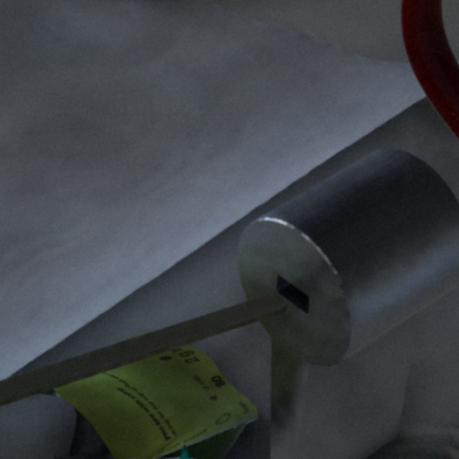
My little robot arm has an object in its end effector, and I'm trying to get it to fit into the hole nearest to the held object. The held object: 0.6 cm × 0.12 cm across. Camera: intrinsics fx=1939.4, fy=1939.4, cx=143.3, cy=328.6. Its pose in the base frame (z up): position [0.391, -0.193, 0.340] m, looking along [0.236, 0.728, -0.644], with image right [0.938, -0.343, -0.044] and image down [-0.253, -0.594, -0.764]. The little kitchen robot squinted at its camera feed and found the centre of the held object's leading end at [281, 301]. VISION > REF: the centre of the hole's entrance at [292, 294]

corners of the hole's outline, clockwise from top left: [277, 274], [309, 296], [307, 314], [276, 291]
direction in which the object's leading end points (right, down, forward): [0.80, -0.26, 0.54]
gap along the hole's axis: 1.6 mm
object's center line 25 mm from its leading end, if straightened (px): [198, 352]

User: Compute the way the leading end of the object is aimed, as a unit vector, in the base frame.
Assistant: [0.94, 0.27, -0.19]

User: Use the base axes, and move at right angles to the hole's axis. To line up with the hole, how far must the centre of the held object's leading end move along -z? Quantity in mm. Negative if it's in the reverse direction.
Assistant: -2.4

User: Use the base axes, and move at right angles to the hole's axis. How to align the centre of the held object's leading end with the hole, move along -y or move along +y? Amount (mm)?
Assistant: 1.8 mm -y

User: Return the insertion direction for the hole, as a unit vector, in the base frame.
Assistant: [0.93, 0.36, 0.00]

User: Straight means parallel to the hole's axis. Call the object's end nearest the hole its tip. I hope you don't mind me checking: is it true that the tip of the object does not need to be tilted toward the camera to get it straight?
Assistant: No

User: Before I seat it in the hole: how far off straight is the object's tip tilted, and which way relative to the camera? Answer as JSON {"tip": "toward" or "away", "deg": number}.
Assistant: {"tip": "away", "deg": 5}

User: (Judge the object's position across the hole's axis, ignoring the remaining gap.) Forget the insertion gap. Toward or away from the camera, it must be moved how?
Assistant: Toward the camera

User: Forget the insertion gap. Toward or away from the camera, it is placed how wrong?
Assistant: Too far away from the camera
